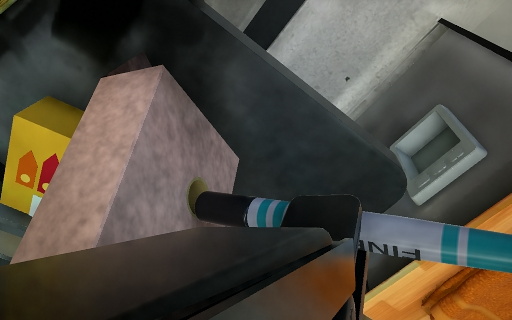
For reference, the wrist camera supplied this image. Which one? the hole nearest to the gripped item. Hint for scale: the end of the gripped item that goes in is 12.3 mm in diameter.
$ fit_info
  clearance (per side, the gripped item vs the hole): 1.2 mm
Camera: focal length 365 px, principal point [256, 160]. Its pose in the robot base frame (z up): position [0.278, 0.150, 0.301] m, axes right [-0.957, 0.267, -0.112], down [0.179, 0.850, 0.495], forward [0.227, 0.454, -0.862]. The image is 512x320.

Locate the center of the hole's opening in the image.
[198, 197]

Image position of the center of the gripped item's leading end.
[203, 205]

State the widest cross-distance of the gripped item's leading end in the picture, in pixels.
31 px

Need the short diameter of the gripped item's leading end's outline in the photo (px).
20 px

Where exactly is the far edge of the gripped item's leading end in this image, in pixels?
[213, 205]

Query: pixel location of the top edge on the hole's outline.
[198, 179]

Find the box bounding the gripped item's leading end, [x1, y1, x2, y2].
[192, 190, 213, 221]

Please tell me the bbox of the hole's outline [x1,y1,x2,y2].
[188, 179, 208, 215]

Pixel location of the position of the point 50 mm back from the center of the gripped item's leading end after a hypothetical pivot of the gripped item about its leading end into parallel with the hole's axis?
[326, 203]

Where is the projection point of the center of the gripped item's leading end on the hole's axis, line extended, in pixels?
[209, 197]

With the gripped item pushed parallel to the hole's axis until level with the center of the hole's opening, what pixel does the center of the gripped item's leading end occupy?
[192, 206]

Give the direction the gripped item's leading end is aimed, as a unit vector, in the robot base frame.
[0.91, 0.00, -0.41]

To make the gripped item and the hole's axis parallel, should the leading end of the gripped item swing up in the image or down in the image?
Down

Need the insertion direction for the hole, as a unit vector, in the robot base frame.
[0.98, 0.00, -0.22]

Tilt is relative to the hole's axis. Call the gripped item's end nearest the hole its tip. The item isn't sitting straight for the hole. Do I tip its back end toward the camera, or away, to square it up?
Away

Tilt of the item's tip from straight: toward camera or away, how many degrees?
Away, 9.4°

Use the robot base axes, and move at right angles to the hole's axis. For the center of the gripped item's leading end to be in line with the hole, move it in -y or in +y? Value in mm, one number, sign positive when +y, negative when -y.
0.0

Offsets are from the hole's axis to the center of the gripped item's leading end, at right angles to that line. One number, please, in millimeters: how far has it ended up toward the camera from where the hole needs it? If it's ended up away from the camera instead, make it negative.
+4.6 mm

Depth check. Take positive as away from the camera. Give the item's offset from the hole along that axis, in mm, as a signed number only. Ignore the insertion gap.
-4.6
